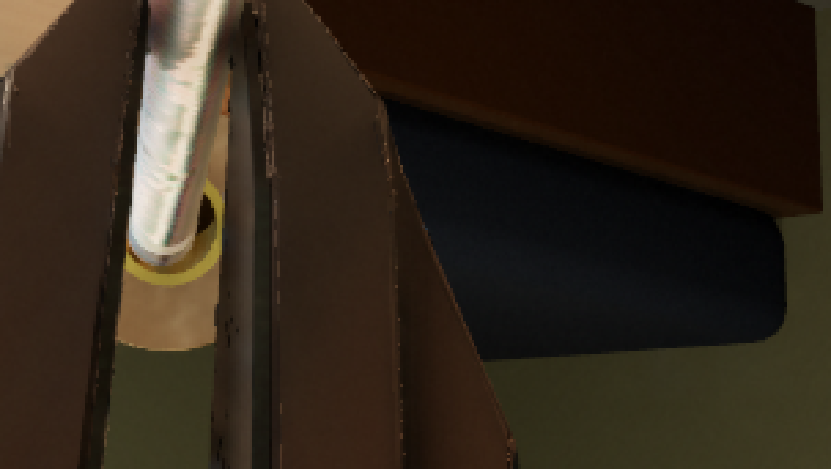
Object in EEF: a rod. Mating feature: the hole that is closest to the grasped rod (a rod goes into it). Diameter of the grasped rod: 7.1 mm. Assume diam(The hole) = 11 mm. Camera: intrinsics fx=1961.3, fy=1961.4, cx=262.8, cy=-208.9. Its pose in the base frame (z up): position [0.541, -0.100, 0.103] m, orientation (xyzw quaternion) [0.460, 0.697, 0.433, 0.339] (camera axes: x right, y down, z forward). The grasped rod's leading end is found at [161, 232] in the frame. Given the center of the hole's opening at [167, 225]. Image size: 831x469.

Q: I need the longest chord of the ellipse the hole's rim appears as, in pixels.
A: 99
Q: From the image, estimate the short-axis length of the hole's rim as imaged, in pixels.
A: 97
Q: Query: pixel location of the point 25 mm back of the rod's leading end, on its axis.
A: [170, 173]
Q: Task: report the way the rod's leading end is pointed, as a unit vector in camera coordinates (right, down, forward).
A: [-0.08, 0.43, 0.90]
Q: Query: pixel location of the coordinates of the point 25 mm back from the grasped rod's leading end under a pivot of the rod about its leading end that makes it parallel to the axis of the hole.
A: [147, 277]
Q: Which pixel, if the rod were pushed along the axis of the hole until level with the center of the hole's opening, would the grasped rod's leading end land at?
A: [167, 211]
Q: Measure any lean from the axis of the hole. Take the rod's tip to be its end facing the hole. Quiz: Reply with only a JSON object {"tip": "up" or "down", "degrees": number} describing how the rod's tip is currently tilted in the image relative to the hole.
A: {"tip": "down", "degrees": 22}
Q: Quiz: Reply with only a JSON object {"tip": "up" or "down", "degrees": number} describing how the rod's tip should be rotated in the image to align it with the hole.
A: {"tip": "up", "degrees": 22}
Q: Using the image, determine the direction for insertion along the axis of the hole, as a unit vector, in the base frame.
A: [0.89, 0.30, -0.35]
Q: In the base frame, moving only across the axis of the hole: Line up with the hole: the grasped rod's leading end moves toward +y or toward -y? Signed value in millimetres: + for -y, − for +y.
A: -0.3
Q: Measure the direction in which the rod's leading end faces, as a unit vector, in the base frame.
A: [0.96, 0.27, 0.04]
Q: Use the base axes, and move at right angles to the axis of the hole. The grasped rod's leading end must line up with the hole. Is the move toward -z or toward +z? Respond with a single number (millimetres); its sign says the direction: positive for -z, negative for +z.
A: -1.4
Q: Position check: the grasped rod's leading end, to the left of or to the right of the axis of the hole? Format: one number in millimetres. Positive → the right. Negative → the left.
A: 0.0
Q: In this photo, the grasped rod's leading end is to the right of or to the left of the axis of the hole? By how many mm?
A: 0.0 mm
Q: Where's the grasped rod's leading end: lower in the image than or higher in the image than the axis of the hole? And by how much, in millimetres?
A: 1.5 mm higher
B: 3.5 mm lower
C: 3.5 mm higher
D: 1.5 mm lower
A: A
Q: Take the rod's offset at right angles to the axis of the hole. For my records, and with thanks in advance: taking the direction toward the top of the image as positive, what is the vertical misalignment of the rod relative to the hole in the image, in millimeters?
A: +1.5 mm
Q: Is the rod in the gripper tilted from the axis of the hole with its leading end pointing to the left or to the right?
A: Left
